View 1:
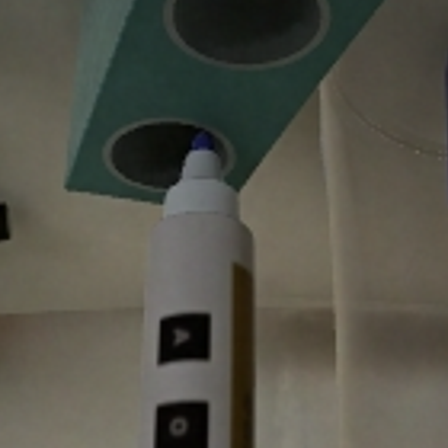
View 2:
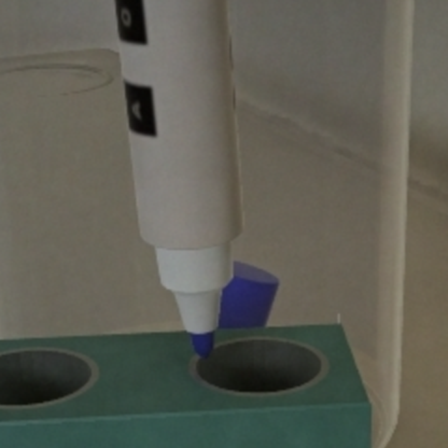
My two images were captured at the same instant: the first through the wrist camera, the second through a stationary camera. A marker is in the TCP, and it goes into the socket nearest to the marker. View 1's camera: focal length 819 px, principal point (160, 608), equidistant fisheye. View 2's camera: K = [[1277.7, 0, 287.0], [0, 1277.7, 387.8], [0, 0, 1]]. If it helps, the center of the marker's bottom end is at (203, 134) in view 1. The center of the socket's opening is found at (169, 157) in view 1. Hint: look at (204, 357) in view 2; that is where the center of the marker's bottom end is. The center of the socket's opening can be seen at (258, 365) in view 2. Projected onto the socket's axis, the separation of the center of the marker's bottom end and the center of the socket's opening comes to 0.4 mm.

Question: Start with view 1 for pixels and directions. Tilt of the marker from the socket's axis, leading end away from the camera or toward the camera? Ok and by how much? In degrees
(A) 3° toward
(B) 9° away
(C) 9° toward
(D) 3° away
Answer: D

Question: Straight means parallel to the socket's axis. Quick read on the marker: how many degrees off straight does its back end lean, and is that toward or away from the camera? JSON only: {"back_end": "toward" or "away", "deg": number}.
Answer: {"back_end": "toward", "deg": 3}

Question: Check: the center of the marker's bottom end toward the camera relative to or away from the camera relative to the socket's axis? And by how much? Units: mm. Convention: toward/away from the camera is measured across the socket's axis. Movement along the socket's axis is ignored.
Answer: Toward, 7.8 mm

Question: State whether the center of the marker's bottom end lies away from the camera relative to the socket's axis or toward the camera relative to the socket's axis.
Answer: Toward
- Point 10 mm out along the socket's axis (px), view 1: (168, 200)
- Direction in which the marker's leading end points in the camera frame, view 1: [0.04, -0.99, 0.14]
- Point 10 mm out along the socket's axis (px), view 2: (257, 311)
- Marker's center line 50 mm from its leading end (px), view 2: (177, 70)
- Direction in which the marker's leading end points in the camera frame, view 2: [0.05, 0.88, 0.47]
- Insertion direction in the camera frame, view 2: [0.01, 0.90, 0.44]
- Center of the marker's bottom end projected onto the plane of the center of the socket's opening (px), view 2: (204, 359)
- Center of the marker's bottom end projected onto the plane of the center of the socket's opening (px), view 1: (203, 133)

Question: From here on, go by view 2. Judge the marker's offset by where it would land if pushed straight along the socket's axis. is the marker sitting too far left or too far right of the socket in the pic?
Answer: too far left

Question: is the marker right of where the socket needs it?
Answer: no
